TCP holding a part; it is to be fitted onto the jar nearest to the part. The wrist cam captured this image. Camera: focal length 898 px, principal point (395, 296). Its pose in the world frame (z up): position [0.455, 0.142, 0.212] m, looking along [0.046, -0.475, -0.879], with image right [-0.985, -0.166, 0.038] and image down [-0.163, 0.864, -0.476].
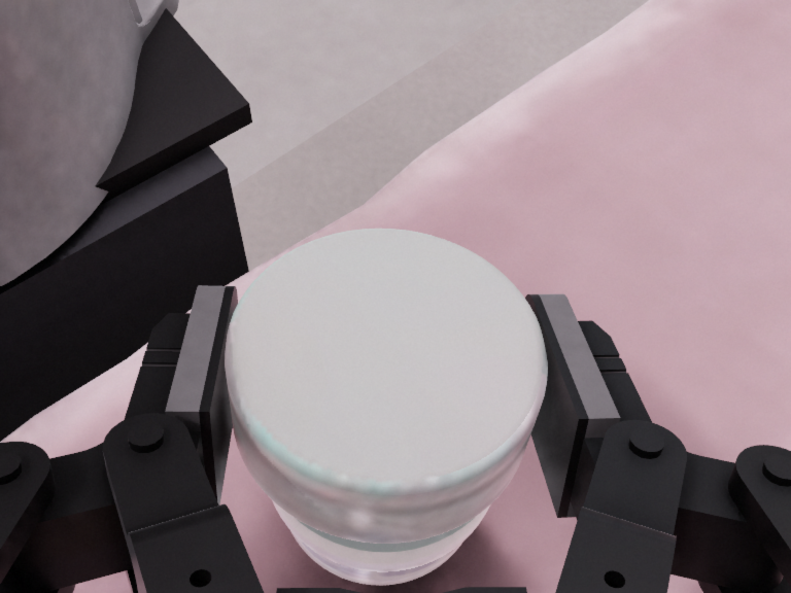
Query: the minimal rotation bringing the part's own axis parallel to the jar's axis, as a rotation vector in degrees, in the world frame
[-11, 0, 0]
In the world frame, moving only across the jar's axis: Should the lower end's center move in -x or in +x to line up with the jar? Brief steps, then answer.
Move right ≈ 0.7 mm, along [-0.99, -0.11, 0.00]
Move away from the camera ≈ 0.2 mm, along [0.11, -0.99, 0.00]
x: 0.7 × -0.99 + 0.2 × 0.11 = -0.7 mm
=> -x
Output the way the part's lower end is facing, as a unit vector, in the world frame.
[0.00, 0.19, -0.98]
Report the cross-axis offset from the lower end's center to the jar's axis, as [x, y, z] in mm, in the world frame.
[-0.7, -0.3, 0.0]
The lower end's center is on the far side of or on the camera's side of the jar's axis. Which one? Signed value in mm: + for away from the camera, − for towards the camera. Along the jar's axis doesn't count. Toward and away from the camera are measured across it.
-0.2
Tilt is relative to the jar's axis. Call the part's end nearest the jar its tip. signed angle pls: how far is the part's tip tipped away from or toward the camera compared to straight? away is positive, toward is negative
-11°
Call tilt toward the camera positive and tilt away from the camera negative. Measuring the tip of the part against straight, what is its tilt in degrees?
+11°
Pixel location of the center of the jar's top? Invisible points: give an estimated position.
(384, 420)
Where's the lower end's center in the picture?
(381, 404)
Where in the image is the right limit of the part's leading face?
(528, 416)
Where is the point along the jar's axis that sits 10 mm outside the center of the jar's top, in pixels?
(385, 401)
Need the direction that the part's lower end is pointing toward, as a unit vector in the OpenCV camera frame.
[-0.07, 0.63, 0.77]
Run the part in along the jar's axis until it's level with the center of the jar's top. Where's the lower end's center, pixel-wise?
(380, 421)
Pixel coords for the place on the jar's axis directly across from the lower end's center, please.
(385, 403)
